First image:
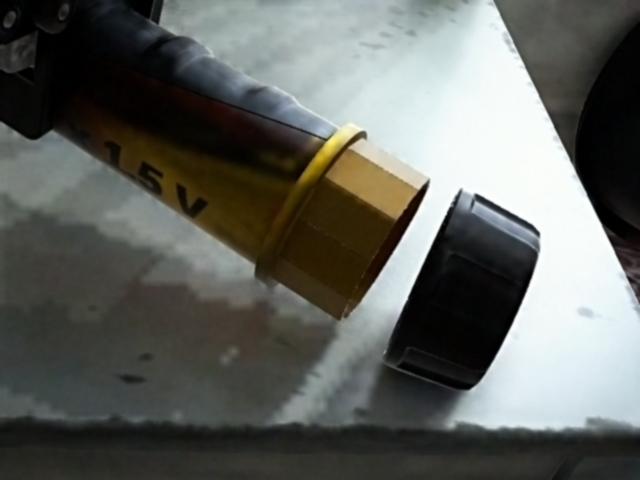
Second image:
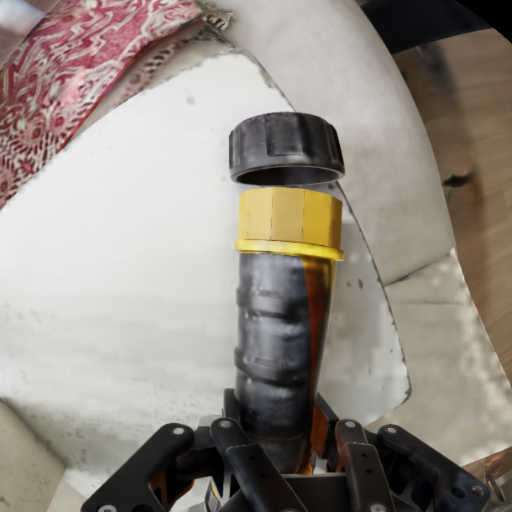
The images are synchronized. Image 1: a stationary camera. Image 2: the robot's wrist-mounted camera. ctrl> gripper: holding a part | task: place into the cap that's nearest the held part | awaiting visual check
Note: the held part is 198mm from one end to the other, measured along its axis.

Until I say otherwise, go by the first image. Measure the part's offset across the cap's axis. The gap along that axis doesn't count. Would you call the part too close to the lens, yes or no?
Yes

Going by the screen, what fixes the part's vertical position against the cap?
Bring it lower

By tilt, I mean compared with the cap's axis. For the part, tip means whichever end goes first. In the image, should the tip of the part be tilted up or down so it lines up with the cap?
up

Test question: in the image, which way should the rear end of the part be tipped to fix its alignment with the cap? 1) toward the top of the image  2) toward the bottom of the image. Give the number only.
2

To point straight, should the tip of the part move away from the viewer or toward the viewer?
away

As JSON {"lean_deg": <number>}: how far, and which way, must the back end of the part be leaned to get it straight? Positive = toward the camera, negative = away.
{"lean_deg": 3}
